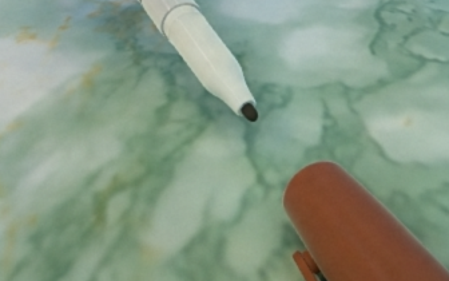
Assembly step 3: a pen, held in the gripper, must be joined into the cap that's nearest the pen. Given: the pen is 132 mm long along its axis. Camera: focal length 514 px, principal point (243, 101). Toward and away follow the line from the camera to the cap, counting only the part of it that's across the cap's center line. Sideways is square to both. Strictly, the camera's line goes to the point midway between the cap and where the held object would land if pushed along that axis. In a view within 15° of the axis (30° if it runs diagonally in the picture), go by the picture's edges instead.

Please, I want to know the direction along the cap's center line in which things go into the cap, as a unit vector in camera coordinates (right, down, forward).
[0.38, 0.46, -0.81]
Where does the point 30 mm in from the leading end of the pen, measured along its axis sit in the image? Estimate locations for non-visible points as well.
(187, 29)
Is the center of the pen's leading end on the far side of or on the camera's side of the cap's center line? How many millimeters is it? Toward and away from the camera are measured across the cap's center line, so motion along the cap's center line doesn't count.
Camera's side, 0.4 mm
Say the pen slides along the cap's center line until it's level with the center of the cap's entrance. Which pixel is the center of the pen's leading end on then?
(312, 189)
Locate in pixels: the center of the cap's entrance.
(314, 190)
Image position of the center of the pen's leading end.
(255, 120)
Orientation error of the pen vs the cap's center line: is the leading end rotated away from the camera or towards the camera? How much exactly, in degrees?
Away, 15°
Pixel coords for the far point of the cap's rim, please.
(327, 206)
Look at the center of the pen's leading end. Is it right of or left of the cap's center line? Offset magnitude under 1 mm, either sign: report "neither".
neither
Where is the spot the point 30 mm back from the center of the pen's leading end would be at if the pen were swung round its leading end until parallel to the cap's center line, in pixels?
(202, 55)
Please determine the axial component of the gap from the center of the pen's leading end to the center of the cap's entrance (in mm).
20.8 mm
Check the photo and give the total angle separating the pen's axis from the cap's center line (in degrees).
15°
